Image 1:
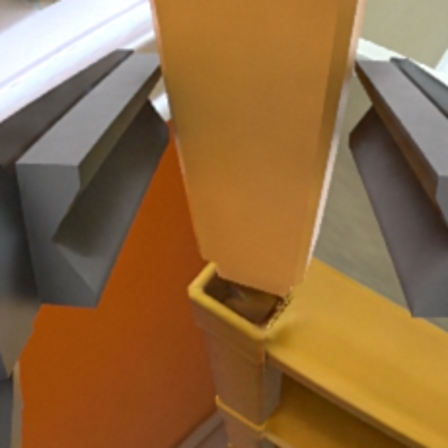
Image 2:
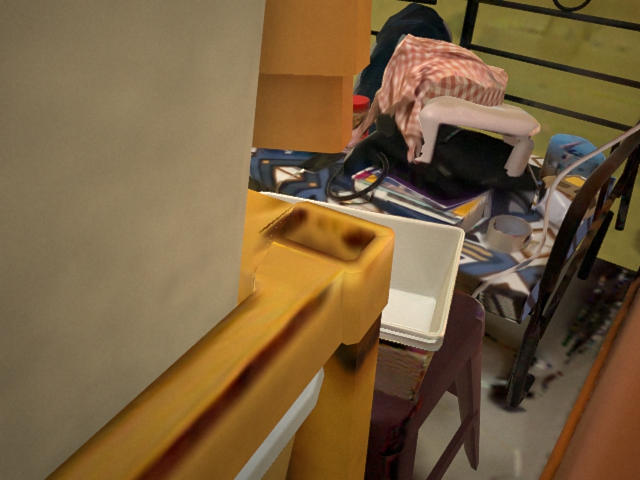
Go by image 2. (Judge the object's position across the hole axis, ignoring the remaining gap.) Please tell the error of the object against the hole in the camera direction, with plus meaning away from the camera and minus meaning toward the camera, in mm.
+3.9 mm

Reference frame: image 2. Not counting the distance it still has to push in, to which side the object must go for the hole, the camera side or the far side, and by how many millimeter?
To the camera side, 3.9 mm.

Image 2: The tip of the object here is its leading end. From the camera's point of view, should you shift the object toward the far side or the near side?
The near side

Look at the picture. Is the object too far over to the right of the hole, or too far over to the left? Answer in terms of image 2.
left

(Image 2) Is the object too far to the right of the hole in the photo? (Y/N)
N

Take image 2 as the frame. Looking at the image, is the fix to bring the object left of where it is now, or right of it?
The fix is to bring it right.

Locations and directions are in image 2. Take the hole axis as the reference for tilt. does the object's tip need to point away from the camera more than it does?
yes

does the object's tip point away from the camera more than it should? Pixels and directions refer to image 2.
no
